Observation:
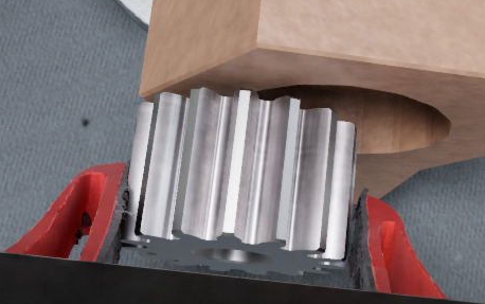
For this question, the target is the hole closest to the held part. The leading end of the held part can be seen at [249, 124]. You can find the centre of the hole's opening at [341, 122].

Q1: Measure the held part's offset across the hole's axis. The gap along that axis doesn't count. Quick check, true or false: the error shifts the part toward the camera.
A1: True
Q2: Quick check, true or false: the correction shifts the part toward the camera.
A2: False
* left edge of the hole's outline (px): [232, 112]
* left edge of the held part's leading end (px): [138, 113]
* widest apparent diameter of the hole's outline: 217 px
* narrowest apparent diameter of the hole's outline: 67 px
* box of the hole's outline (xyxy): [233, 84, 450, 153]
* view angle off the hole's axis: 72 degrees
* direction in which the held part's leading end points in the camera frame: [0.08, -0.95, 0.30]
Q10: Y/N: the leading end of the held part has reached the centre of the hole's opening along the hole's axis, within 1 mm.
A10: no
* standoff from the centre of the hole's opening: 3.1 mm
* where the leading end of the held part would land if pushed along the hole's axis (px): [250, 109]
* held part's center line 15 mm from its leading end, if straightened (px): [240, 200]
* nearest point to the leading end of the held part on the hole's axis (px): [340, 137]
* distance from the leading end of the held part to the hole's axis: 18.1 mm
